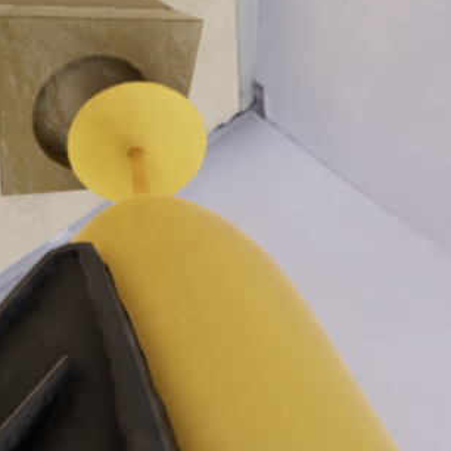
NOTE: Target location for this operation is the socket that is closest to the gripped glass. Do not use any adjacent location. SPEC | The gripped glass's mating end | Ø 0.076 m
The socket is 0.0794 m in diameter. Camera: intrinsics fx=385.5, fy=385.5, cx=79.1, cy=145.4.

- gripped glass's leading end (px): [135, 146]
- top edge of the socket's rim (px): [96, 54]
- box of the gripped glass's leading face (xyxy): [67, 81, 205, 201]
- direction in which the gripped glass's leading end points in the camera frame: [0.06, -0.48, 0.88]
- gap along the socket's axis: 39 mm
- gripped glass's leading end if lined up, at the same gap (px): [112, 145]
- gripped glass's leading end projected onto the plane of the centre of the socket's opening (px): [115, 118]

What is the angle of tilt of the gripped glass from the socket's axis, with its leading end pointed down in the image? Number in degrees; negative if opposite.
0

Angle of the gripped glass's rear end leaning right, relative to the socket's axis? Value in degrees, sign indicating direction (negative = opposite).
-16

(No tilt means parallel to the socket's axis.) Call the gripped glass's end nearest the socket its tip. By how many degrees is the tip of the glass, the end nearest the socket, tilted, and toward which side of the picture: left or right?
16° to the right

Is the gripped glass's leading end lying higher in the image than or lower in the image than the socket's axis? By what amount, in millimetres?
lower, 2 mm

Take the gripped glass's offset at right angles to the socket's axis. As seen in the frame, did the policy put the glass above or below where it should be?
Below

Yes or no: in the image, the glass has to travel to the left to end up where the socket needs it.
Yes

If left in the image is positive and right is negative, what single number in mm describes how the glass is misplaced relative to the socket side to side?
-14 mm
